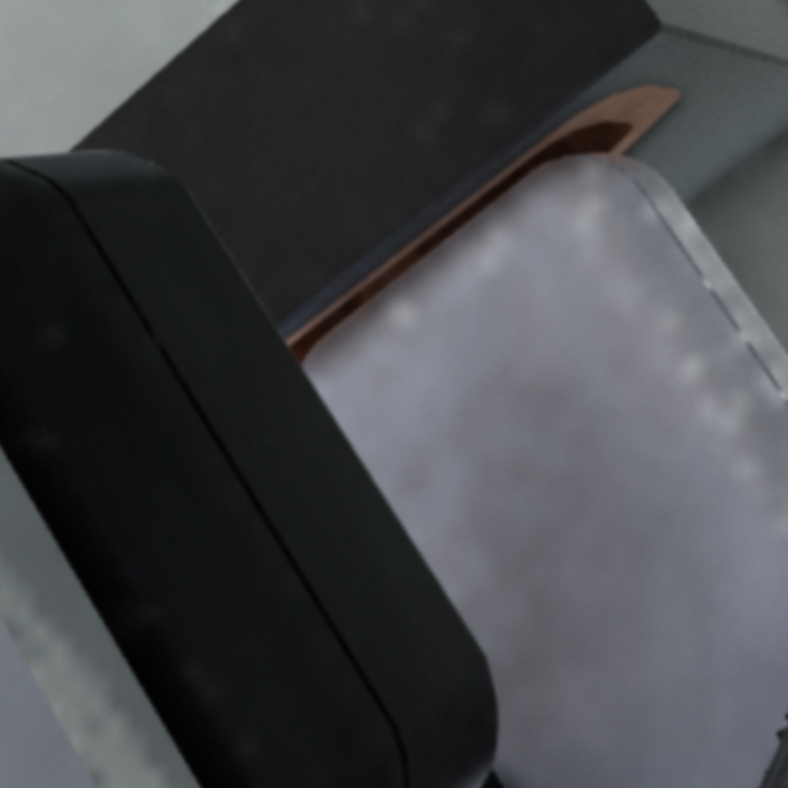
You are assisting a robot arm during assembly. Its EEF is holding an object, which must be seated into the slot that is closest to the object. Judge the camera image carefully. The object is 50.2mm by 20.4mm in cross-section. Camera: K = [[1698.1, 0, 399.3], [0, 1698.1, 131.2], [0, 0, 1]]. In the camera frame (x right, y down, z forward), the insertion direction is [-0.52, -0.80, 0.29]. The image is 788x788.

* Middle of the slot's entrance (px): [443, 256]
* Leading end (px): [439, 252]
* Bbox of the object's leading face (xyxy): [296, 142, 591, 354]
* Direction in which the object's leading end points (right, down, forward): [-0.52, -0.81, 0.29]
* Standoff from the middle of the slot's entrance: 1 mm
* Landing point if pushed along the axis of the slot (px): [434, 245]
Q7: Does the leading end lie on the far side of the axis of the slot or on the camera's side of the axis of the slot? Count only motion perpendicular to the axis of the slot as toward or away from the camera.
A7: Camera's side
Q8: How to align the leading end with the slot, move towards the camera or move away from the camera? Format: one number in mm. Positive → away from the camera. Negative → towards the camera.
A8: 7
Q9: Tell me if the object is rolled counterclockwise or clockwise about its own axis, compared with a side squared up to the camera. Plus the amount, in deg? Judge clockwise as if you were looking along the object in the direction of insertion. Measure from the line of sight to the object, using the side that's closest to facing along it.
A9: Counterclockwise, 25°
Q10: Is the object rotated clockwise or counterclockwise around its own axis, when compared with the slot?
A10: Counterclockwise
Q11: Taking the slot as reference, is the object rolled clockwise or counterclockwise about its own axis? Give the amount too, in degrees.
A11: Counterclockwise, 3°
